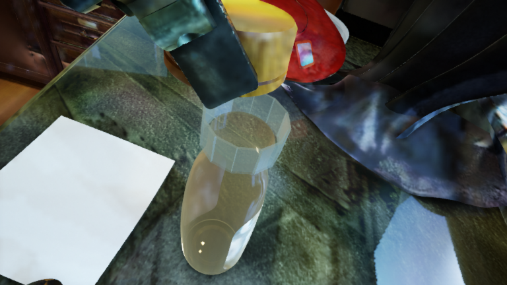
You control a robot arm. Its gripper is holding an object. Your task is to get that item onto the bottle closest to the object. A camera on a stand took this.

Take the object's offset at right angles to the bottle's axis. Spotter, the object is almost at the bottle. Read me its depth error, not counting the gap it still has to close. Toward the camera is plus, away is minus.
+5 mm
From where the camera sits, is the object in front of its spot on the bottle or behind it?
in front
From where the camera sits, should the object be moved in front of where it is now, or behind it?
behind
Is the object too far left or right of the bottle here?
left
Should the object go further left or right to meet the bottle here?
right
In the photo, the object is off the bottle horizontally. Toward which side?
The left side
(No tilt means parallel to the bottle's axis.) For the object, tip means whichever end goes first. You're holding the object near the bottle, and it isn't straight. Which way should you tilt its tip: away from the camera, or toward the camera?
away
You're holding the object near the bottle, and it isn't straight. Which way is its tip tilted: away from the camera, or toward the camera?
toward
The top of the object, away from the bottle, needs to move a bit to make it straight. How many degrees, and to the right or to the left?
3° to the right
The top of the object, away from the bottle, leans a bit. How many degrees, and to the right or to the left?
3° to the left
